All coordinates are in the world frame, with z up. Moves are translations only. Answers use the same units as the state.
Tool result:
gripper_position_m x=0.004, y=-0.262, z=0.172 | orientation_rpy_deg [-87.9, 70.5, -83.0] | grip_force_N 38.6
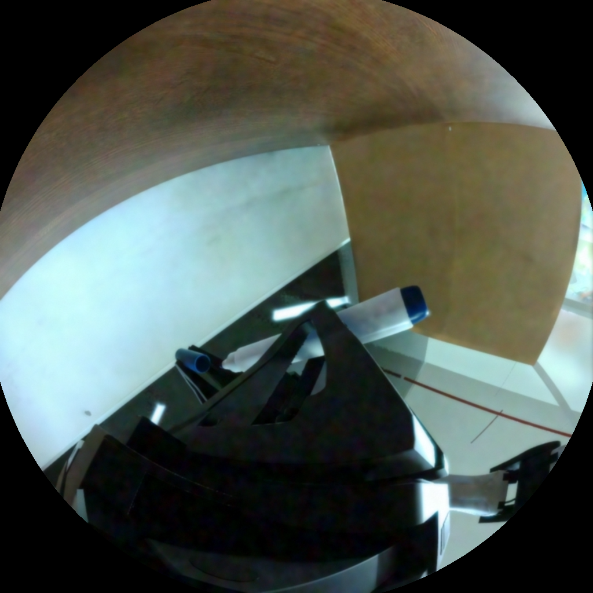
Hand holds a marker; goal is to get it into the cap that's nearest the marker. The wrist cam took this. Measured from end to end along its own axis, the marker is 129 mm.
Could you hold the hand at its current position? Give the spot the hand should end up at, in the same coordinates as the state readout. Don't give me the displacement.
x=0.004, y=-0.262, z=0.172
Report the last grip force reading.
38.6 N
